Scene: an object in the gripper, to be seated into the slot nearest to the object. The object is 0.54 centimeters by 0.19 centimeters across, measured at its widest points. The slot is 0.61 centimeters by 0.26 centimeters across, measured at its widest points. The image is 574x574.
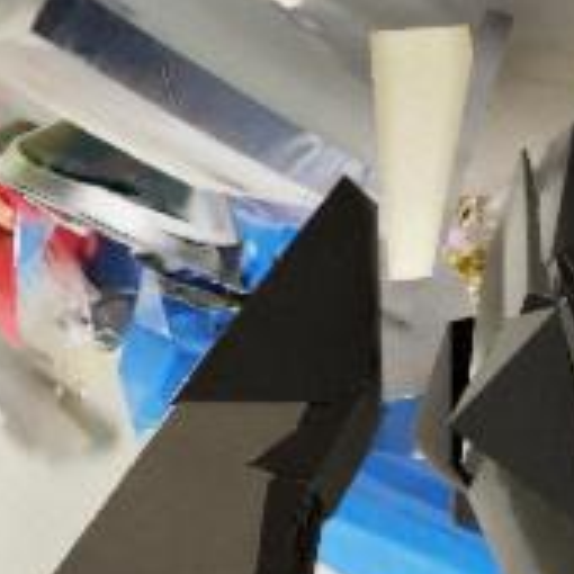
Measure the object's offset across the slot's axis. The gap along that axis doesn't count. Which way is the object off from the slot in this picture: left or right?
right
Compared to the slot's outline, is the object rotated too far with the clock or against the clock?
against
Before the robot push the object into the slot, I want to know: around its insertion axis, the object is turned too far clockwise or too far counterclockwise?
Too far counterclockwise
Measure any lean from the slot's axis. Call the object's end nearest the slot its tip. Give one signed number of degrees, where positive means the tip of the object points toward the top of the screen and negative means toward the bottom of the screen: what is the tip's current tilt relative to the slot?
-4
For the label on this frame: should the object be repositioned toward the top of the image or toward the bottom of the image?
Bottom
